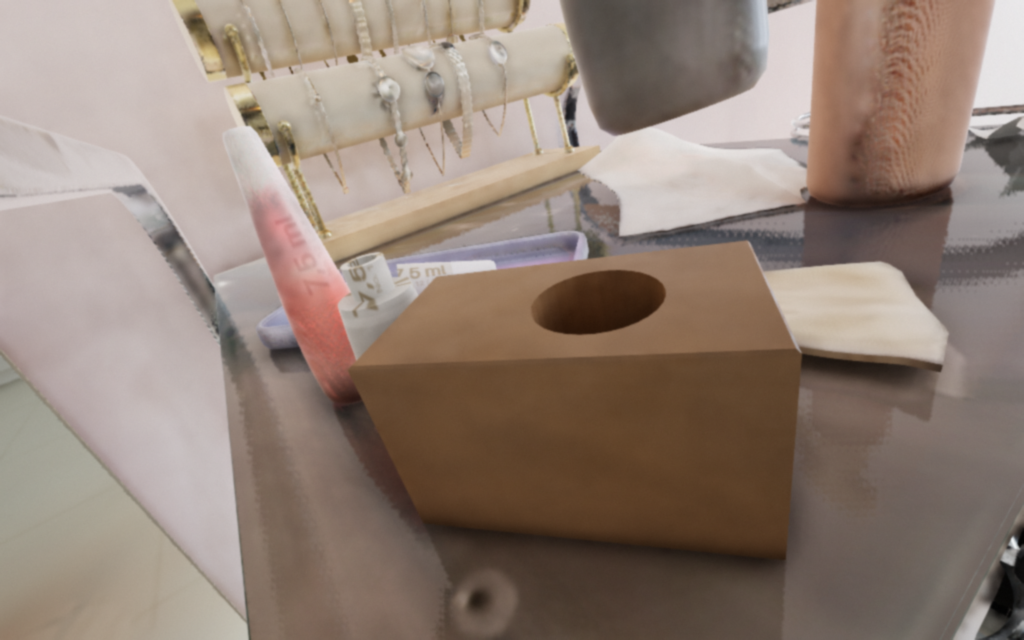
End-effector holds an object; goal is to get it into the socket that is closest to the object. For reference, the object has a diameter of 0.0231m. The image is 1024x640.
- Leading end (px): (679, 112)
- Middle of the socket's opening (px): (595, 298)
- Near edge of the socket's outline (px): (593, 334)
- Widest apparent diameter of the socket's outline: 136 px
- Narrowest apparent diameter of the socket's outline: 61 px
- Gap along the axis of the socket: 28 mm
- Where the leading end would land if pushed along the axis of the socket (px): (689, 297)
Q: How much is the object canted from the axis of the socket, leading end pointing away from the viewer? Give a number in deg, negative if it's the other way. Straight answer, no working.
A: -4.2
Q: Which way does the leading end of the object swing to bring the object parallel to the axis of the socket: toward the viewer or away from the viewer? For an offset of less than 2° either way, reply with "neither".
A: Away
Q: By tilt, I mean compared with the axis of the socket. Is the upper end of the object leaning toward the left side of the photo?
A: Yes
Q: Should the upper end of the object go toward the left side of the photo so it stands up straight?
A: No
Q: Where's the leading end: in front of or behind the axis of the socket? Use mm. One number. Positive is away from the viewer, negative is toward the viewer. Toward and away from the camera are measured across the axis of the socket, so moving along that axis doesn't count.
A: -4
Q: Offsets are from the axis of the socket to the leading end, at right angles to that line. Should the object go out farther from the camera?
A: Yes
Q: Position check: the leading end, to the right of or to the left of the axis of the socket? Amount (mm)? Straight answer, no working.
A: Right, 15 mm
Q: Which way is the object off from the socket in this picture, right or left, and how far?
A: Right, 15 mm
